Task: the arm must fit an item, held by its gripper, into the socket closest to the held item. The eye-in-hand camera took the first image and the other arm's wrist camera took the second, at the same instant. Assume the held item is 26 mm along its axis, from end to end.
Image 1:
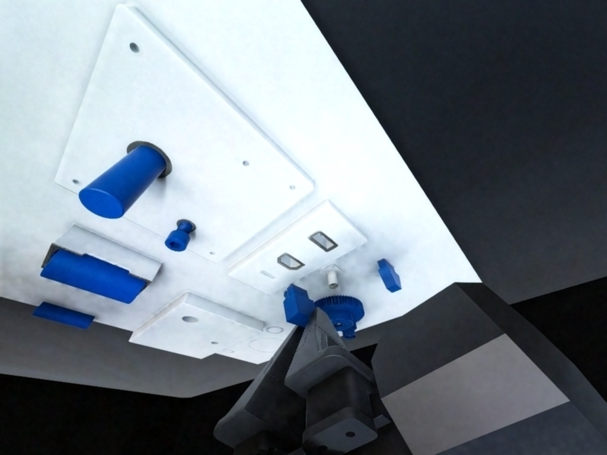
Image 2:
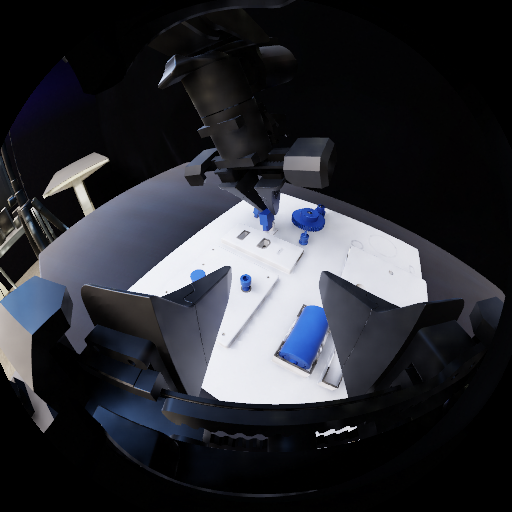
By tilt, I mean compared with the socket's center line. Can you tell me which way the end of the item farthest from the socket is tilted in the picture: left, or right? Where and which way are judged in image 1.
Right
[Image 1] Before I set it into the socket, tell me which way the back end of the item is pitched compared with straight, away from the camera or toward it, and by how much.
Toward the camera by 7°
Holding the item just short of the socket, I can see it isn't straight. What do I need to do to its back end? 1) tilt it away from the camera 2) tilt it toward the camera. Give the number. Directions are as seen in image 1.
1
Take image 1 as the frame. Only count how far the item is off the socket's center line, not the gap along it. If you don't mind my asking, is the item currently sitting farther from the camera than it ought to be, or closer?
farther
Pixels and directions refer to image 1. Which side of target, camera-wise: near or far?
Far.
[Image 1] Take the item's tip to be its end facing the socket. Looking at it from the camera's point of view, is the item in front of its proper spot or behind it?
behind
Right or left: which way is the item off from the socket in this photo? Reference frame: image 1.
It's off to the right.
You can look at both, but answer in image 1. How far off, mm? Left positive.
-5.9 mm
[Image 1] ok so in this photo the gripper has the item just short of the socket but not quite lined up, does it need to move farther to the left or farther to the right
farther to the left
